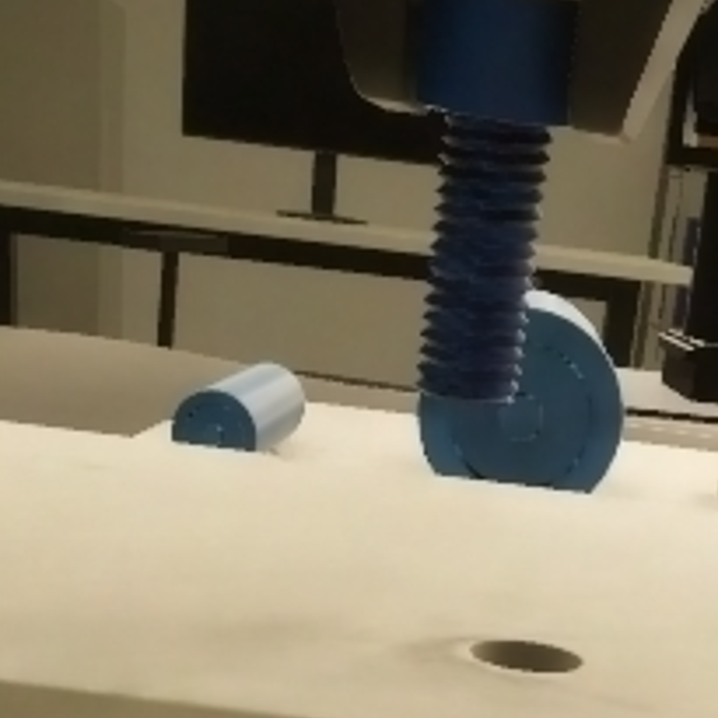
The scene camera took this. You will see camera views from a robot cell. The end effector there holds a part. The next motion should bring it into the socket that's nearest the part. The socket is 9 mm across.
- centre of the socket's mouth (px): (526, 654)
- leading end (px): (465, 393)
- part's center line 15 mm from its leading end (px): (490, 189)
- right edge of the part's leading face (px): (517, 401)
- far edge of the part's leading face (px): (468, 382)
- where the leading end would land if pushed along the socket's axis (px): (442, 619)
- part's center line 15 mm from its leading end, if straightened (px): (486, 187)
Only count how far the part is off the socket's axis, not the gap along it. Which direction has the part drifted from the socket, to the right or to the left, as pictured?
It has drifted to the left.
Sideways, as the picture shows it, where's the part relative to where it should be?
Too far left
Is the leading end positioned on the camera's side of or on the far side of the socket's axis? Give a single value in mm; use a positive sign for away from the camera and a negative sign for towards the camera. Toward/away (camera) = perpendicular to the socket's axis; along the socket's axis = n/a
8
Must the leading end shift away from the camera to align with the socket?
no
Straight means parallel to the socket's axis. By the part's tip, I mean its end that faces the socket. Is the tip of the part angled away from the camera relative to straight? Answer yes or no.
yes
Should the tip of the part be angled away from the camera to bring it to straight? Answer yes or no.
no
